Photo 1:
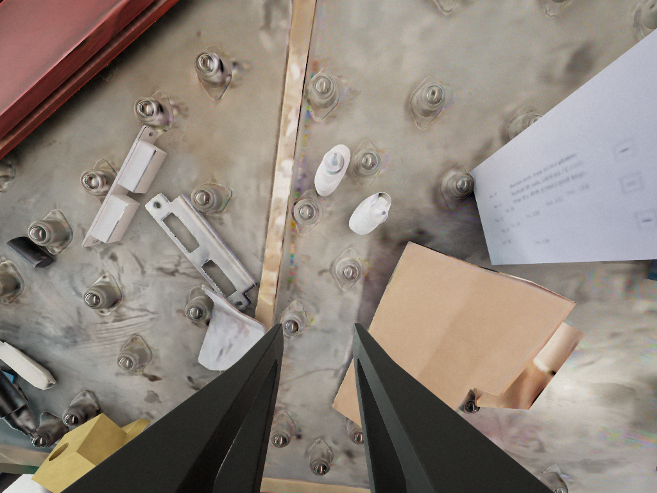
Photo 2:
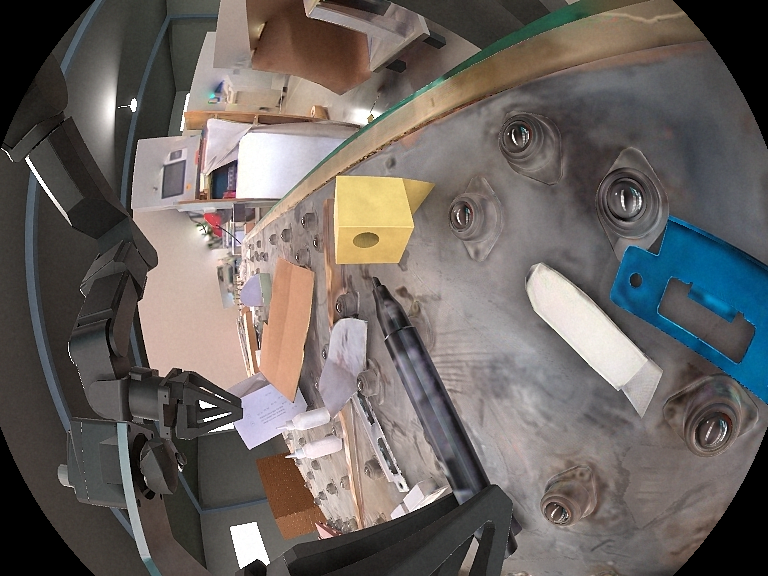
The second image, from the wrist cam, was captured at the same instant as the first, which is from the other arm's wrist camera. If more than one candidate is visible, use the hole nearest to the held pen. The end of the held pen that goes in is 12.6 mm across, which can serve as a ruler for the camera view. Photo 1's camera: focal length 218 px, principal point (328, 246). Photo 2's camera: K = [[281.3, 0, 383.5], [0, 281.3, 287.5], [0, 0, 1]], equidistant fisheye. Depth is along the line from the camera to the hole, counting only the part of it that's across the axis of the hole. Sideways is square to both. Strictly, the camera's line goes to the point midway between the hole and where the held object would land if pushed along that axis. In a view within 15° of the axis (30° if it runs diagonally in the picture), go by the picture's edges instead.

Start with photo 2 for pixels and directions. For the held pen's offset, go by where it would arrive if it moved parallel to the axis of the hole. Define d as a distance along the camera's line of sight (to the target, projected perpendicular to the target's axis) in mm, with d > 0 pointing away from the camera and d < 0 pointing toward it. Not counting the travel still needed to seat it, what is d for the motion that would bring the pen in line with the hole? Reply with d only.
2

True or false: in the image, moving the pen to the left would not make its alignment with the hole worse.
True

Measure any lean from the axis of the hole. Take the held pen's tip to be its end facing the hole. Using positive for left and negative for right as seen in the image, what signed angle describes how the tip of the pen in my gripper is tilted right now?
15°
